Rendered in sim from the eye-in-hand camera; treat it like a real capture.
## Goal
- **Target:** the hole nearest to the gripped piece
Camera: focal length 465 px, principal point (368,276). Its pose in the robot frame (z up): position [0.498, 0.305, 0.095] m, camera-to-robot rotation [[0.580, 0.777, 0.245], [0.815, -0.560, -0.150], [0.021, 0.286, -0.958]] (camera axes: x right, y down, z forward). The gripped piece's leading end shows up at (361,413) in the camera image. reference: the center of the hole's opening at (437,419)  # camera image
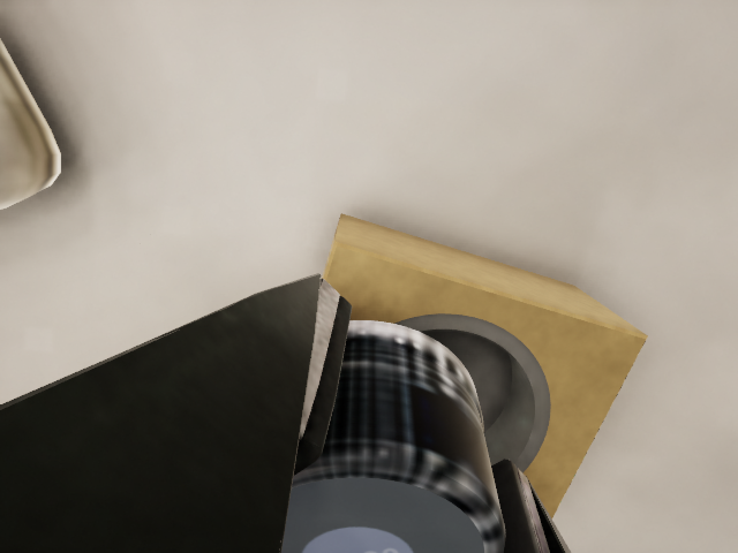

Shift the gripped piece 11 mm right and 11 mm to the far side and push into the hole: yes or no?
No. Swing the gripped piece's tail end 3° right and 11° to the near side, pivoting on its leading end. Then make that move, and push it straight in.

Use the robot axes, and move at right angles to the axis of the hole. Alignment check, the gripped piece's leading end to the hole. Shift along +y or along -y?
+y

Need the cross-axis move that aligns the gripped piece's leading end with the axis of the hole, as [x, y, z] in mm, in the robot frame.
[14.6, 5.3, 0.0]

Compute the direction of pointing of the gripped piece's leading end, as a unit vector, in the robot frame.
[-0.15, 0.14, -0.98]

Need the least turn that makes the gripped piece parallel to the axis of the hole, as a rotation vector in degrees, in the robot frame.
[-8, -9, 0]
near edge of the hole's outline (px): (425,329)
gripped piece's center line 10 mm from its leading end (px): (359,474)
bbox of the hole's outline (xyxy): [339, 329, 534, 499]
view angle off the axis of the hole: 35°
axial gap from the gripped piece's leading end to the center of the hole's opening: 12 mm
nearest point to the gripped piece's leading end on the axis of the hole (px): (450,465)
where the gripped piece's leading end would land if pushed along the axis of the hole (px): (360,372)
